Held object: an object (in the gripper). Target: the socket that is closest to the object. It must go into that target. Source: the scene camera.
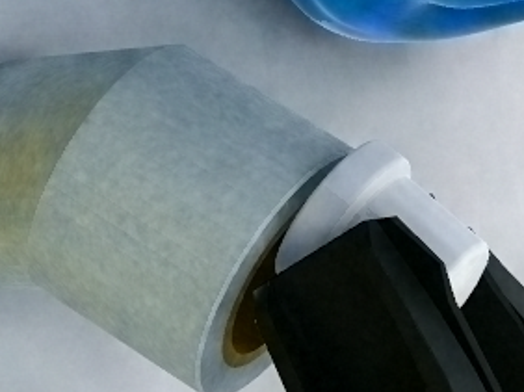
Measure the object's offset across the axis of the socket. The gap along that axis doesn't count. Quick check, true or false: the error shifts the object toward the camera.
True

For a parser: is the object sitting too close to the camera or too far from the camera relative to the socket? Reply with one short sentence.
It is too close to the camera.

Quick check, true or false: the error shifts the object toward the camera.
True

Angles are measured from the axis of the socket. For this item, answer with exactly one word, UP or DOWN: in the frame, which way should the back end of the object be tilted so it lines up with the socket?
UP

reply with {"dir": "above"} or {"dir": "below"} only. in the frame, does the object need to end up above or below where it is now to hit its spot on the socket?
{"dir": "below"}

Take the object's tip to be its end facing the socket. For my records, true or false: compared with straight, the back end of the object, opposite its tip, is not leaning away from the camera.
False

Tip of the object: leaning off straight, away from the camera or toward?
Toward

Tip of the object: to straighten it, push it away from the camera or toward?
Away
